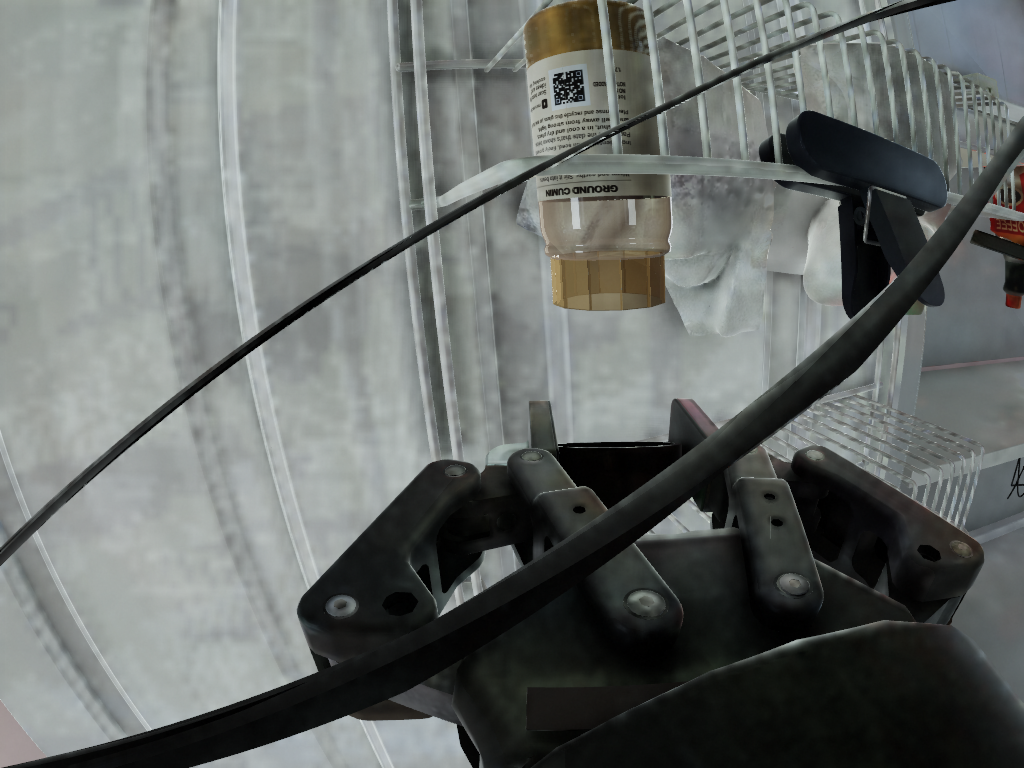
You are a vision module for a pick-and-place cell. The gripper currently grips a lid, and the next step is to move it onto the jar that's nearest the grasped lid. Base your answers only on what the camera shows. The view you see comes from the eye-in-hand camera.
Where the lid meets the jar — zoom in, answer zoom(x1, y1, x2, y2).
zoom(410, 260, 700, 550)
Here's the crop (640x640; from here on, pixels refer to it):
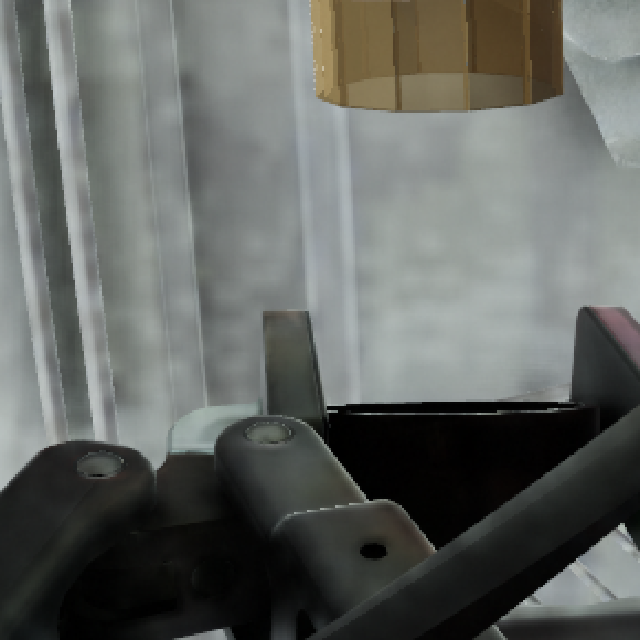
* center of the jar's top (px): (441, 90)
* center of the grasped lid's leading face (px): (449, 406)
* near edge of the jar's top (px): (442, 112)
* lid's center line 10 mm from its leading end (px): (449, 474)
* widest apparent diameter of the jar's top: 246 px
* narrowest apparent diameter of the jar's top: 39 px
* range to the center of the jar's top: 17.8 cm
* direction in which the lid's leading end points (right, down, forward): [0.00, -1.00, 0.08]
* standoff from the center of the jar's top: 43.0 mm
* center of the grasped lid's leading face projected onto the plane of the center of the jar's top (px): (444, 116)
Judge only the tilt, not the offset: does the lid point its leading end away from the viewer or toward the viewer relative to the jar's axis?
away
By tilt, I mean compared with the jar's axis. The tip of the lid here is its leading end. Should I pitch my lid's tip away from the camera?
No.
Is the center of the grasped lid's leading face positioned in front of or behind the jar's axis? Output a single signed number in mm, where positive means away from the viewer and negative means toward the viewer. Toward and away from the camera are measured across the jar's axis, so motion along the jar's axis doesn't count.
-22.2
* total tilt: 22.4°
